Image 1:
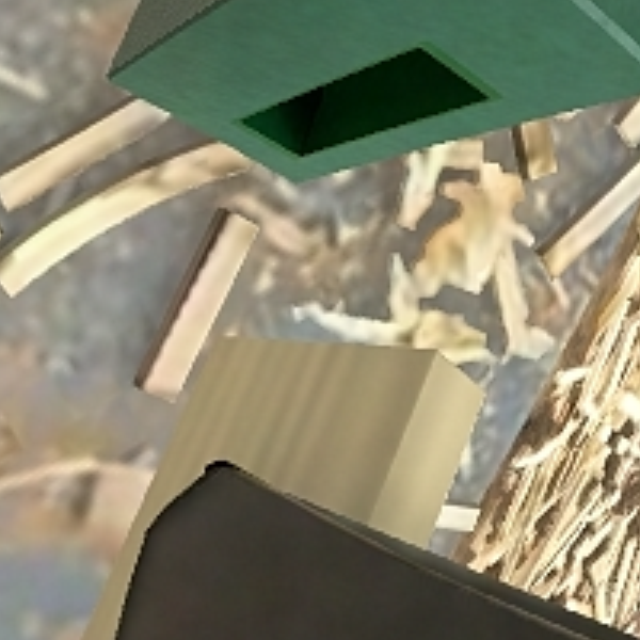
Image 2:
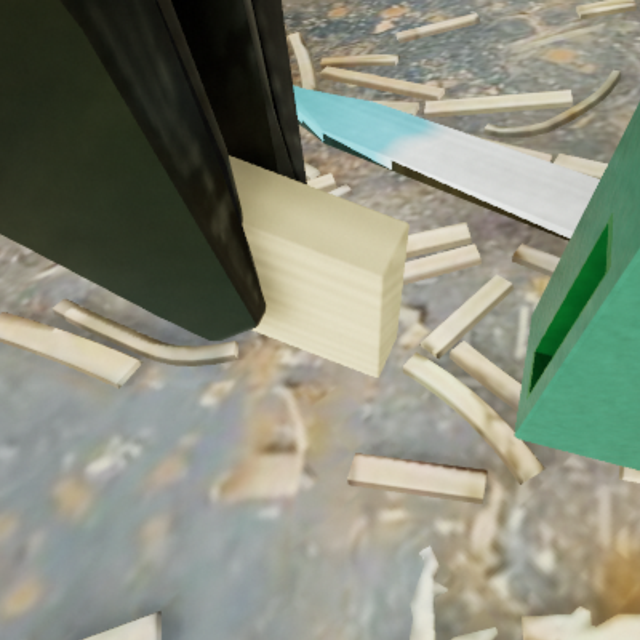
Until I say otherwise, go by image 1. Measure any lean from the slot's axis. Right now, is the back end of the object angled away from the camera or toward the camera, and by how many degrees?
Toward the camera, 4 degrees
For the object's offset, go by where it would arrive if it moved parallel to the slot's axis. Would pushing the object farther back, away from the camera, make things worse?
Yes
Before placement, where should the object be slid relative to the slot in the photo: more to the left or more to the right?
It should be slid more to the left.
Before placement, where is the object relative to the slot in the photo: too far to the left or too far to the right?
It's too far to the right.
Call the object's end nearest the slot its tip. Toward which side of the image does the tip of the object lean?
Right
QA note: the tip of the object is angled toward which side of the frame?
Right
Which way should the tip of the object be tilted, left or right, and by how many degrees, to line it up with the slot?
Left, 5 degrees
